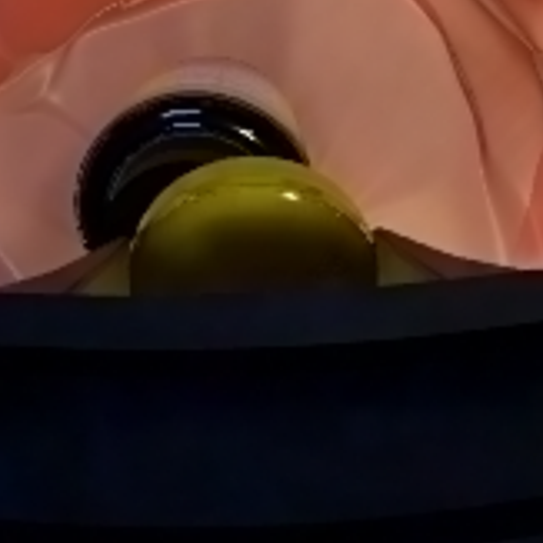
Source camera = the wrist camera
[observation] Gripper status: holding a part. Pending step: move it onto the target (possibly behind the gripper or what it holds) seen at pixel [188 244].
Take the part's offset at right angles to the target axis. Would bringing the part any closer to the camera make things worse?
Yes
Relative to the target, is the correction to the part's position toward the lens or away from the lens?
Away from the lens
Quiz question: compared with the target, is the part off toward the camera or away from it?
Toward it
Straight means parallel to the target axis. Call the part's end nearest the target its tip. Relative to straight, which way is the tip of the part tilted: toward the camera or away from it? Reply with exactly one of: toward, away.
toward
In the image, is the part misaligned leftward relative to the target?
No
